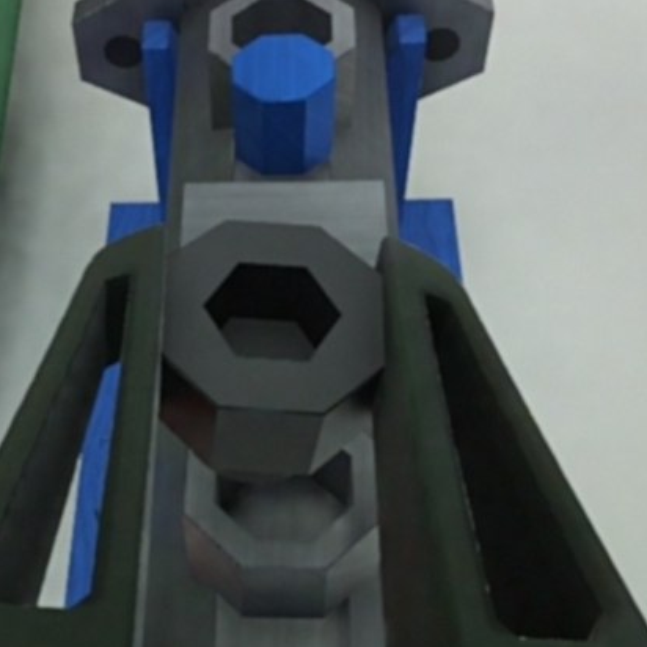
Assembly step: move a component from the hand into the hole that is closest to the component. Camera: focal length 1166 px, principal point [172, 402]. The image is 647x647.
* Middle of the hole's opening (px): [283, 479]
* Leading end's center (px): [252, 422]
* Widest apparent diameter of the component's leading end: 143 px
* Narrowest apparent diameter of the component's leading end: 118 px
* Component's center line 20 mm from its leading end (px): [271, 316]
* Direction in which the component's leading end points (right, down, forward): [-0.04, 0.56, 0.83]
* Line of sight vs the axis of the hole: 31.8°
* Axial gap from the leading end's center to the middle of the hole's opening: 17.6 mm
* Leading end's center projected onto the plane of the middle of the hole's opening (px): [253, 499]

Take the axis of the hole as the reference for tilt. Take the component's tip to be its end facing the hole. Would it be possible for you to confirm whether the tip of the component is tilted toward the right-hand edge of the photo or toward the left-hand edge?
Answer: It is tilted toward the left-hand edge.

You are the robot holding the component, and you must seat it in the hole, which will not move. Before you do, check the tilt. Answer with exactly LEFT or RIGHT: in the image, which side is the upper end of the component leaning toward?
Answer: RIGHT

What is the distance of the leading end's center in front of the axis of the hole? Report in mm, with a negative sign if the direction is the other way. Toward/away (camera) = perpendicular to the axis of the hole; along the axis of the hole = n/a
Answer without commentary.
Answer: 3.1

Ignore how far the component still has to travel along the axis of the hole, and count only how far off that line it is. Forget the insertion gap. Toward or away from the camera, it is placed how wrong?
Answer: Too much toward the camera
